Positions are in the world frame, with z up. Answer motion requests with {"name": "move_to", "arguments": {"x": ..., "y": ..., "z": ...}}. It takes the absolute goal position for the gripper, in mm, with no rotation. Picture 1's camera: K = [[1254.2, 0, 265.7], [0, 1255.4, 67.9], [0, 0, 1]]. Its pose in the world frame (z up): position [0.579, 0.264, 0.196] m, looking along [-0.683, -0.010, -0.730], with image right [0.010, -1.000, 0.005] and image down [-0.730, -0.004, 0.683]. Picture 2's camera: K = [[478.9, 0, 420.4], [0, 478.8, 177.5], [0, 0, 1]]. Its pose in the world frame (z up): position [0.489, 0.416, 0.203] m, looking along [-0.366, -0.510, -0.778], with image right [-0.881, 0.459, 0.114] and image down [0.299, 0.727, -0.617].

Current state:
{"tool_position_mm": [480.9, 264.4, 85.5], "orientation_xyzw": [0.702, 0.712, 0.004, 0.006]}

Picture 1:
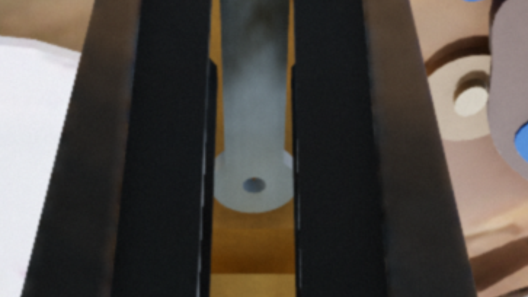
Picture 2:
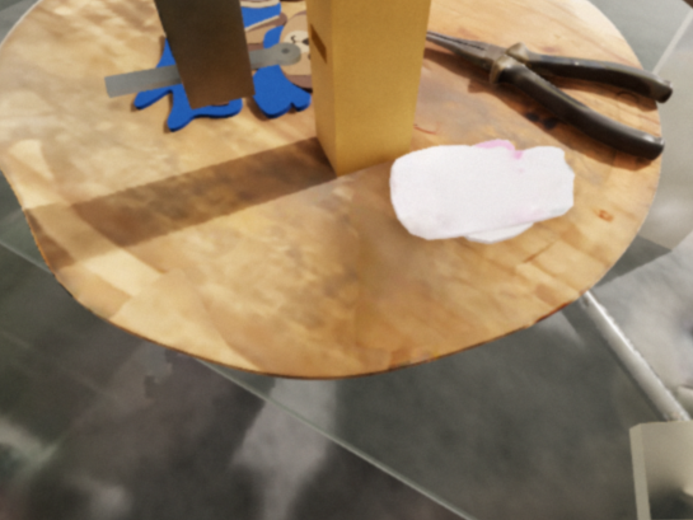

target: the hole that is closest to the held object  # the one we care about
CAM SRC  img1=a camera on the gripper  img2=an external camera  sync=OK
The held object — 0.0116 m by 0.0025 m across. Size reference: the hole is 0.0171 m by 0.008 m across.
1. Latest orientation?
[0.702, 0.712, 0.004, 0.006]
